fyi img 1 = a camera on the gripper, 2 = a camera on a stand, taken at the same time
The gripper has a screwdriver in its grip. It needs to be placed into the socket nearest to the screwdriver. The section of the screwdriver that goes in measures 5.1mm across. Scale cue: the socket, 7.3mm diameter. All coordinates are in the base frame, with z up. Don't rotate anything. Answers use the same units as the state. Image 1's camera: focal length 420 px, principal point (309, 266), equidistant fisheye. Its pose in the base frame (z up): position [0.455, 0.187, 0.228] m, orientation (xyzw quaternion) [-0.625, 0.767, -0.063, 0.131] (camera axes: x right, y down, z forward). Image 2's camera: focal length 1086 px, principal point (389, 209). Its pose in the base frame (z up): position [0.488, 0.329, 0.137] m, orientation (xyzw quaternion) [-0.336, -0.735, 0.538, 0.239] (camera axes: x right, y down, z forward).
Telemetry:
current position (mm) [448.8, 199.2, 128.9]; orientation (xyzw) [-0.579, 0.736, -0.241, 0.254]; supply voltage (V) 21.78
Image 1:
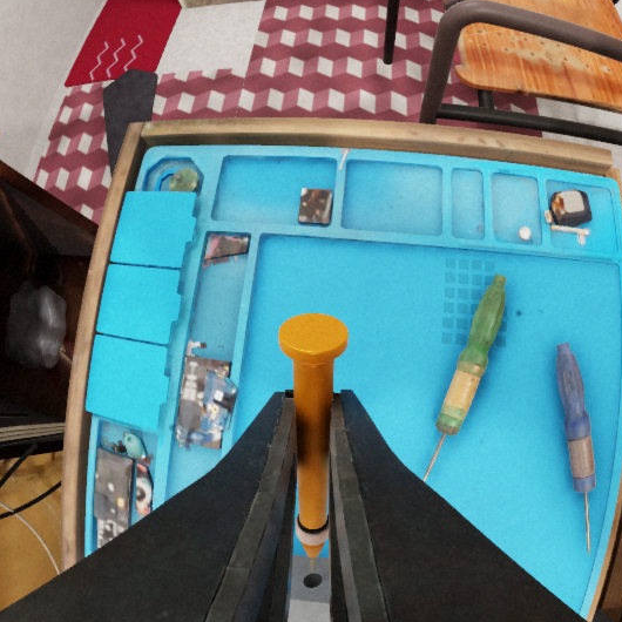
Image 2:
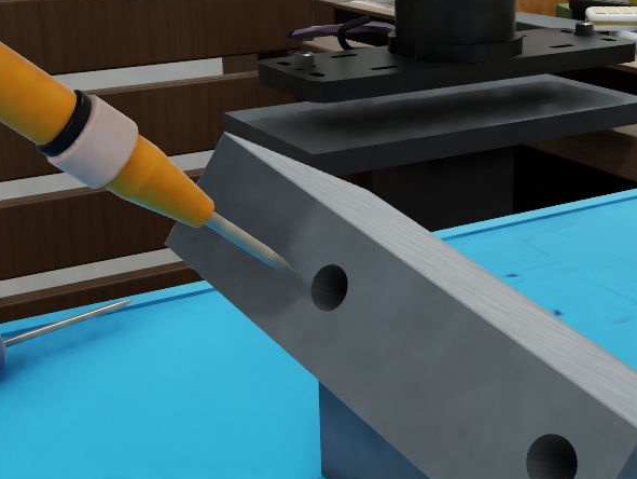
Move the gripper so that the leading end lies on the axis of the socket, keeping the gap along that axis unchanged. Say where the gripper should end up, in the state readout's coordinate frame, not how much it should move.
[449.1, 200.8, 128.3]
